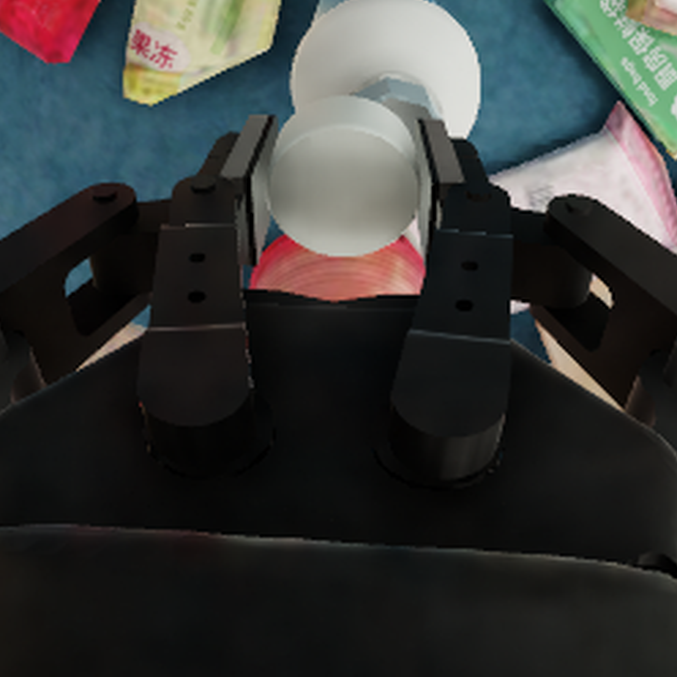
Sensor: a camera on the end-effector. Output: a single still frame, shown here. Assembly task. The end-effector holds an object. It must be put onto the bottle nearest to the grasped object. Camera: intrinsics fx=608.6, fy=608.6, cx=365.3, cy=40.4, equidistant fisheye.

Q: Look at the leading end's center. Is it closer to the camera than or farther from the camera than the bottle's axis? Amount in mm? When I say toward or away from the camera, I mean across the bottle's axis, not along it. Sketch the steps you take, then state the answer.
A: Leading end at [344, 162], bottle at [395, 142]
Gap along the axis ≈ 19.0 mm
Pushed straight on, it lands at [345, 132]
Its miss has a component of 14.0 px closer to the camera
Scale that way ≈ 3.23 px/mm
Offset = 14.0 / 3.23 = 4.3 mm
Final answer: 4.3 mm closer

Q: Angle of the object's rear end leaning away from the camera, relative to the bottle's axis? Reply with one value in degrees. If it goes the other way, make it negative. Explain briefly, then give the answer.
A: If it were straight, the object would be seen about 26° from end-on
It's seen about 28° from end-on
Its rear end leans 28 - 26 = 2° farther from the camera, so its leading end points closer to the camera
Final answer: 2

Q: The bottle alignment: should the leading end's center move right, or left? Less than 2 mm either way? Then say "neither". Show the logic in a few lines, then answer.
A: Leading end at [344, 162], bottle at [395, 142]
Gap along the axis ≈ 19.0 mm
Pushed straight on, it lands at [345, 132]
Its miss has a component of 49.0 px left
Scale that way ≈ 3.56 px/mm
Offset = 49.0 / 3.56 = 13.8 mm
Final answer: right
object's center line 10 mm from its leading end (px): [344, 181]
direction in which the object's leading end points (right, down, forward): [-0.02, -0.28, 0.96]
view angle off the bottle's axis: 25°
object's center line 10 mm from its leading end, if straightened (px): [344, 180]
